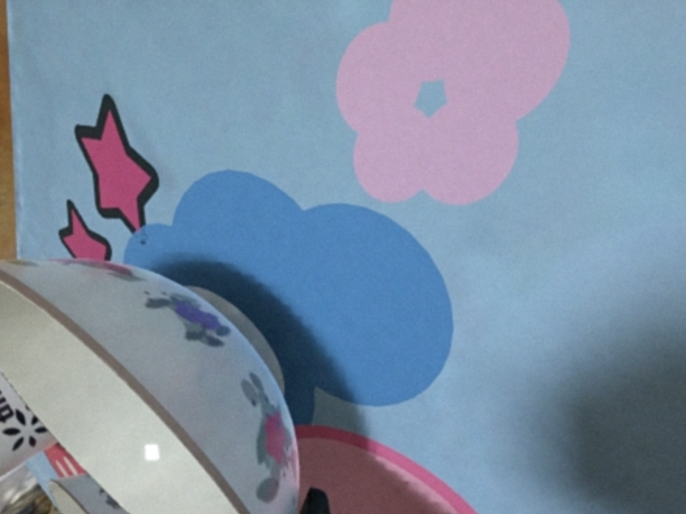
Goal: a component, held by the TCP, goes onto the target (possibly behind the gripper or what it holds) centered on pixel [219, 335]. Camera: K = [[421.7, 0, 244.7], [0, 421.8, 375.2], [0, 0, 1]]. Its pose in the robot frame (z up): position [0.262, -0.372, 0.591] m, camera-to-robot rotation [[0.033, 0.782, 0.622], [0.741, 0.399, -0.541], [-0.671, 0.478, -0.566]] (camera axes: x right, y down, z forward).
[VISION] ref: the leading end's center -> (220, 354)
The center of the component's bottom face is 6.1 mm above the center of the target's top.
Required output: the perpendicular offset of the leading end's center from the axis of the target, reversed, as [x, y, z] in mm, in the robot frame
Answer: [-0.2, -6.5, 0.0]

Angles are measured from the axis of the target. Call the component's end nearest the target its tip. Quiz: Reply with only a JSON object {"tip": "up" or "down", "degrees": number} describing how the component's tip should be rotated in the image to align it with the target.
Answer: {"tip": "down", "degrees": 9}

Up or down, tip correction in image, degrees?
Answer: Down 9°

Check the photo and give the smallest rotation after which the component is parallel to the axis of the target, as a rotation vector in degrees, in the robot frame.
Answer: [3, -9, 0]

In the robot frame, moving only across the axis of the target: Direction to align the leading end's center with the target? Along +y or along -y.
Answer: -y

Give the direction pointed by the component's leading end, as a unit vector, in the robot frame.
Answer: [-0.15, -0.06, -0.99]

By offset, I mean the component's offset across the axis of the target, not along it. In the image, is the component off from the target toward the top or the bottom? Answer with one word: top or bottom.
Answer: bottom

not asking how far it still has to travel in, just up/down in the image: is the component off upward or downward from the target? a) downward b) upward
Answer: a

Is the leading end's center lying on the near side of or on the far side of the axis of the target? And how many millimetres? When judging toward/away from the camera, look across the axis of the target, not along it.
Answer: near side, 4.7 mm

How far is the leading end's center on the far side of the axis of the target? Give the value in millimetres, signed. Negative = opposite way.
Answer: -4.7

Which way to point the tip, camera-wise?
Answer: Away from the camera.
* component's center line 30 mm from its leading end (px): (133, 434)
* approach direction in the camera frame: [0.67, -0.48, 0.57]
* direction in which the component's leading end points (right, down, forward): [0.62, -0.61, 0.50]
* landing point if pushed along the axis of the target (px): (236, 344)
